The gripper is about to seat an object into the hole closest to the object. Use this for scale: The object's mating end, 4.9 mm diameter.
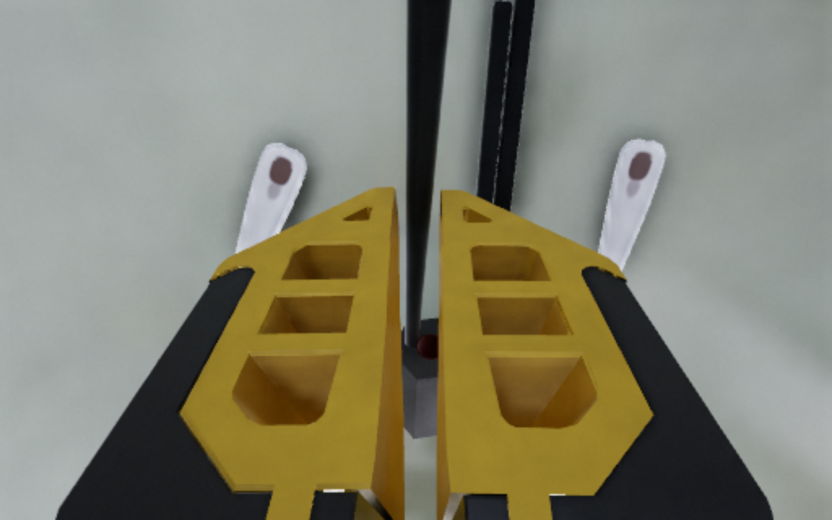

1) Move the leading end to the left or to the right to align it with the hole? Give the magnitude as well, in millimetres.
6.3 mm right
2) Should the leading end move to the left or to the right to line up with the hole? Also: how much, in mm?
6.3 mm right
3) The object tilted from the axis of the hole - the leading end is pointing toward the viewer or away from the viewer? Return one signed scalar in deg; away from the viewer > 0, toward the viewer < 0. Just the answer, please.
+7
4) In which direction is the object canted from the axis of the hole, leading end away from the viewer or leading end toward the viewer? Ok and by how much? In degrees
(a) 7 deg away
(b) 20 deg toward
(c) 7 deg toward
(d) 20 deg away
a
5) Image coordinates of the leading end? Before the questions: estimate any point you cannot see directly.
(411, 343)
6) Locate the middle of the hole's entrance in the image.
(431, 346)
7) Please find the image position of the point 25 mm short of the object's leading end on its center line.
(413, 302)
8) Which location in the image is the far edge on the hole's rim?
(431, 335)
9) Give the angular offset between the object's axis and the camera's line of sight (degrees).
27
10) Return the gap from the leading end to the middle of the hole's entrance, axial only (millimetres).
1.4
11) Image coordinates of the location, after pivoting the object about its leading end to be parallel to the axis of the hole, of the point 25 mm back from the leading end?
(413, 292)
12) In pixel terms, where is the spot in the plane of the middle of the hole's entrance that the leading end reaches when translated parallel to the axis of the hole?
(411, 345)
